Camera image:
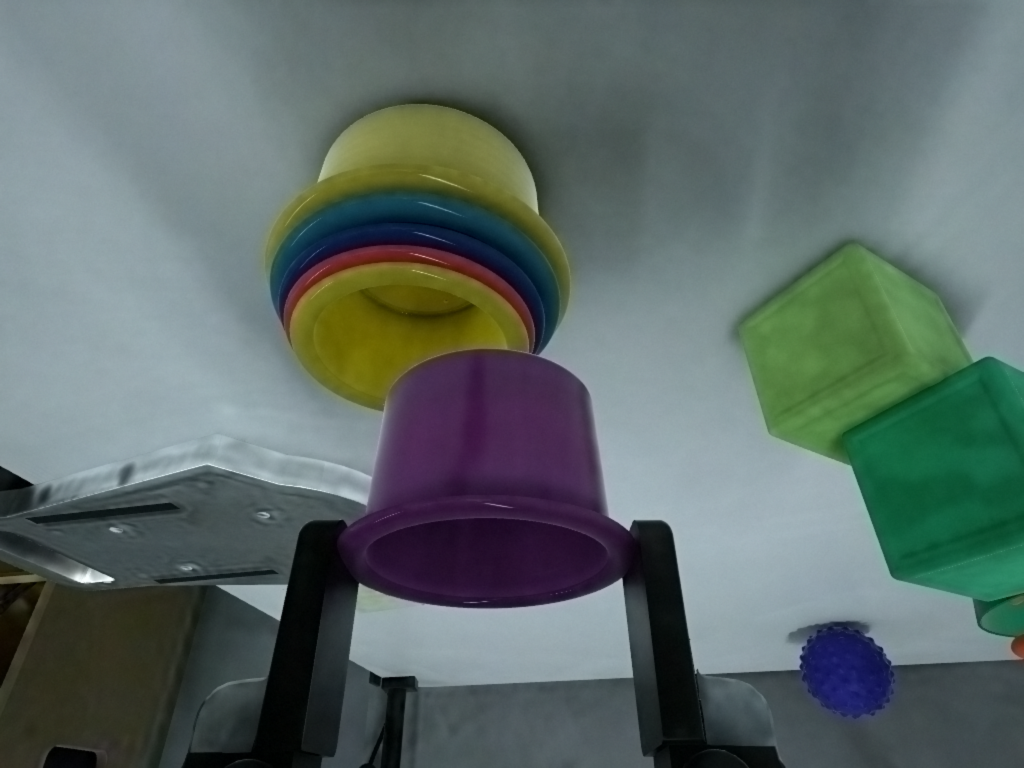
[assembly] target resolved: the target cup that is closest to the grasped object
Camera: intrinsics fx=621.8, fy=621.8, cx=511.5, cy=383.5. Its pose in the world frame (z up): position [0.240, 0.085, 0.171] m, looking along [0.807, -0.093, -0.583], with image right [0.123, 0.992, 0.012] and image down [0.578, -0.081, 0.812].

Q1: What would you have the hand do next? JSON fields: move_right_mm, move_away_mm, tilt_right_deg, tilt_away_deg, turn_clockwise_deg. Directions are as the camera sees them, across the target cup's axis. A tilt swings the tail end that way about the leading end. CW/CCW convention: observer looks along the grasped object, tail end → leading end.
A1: {"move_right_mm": -20.6, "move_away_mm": 16.3, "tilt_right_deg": 0, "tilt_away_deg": 0, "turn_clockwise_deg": 0}
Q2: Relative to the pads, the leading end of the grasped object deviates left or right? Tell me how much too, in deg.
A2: right, 0.1°
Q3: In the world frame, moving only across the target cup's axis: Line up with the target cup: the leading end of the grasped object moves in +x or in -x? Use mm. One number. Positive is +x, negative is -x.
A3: 11
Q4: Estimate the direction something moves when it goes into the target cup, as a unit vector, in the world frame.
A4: [0.00, 0.00, -1.00]
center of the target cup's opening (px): (411, 355)
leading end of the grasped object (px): (489, 404)
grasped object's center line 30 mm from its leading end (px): (488, 525)
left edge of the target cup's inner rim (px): (310, 349)
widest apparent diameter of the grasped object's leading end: 197 px
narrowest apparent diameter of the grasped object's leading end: 108 px
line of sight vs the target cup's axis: 52.1°
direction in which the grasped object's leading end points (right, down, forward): [-0.01, -0.82, 0.58]
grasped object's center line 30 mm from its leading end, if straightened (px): (488, 524)
